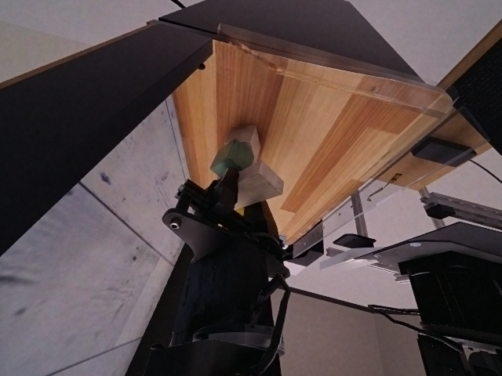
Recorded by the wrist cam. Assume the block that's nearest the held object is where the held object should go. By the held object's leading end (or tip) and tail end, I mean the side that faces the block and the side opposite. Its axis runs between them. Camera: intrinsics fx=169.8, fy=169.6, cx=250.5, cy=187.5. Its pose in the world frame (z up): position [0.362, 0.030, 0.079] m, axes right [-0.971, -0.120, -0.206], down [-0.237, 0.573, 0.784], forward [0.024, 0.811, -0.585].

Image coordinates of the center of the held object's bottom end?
(237, 187)
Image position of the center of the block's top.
(228, 172)
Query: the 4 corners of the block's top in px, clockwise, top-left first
(208, 169), (227, 156), (249, 176), (229, 185)
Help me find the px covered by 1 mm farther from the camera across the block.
0.6
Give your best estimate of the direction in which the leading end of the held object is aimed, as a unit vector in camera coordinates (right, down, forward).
[0.22, -0.78, 0.59]
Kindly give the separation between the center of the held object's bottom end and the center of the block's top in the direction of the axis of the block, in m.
0.011
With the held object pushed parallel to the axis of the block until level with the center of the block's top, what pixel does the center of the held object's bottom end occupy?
(240, 179)
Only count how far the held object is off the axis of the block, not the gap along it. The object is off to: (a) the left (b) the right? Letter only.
b
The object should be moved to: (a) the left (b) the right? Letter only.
a
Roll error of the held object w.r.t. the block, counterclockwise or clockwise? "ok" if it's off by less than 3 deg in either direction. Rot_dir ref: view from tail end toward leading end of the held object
ok
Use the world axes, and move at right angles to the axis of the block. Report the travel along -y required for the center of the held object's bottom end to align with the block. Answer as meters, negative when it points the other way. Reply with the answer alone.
0.006
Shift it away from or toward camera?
Toward
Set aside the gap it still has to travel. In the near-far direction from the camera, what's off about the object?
It's too far from the camera.
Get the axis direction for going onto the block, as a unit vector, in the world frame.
[0.00, 0.00, -1.00]
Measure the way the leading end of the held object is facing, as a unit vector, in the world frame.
[-0.01, 0.01, -1.00]
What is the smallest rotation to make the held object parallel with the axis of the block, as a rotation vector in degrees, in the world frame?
[-1, -1, 0]
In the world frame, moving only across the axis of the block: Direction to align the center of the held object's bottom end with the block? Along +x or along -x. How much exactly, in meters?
0.012 m +x
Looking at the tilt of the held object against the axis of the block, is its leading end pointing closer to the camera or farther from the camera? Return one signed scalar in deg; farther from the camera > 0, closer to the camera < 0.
0
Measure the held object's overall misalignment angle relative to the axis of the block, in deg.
1
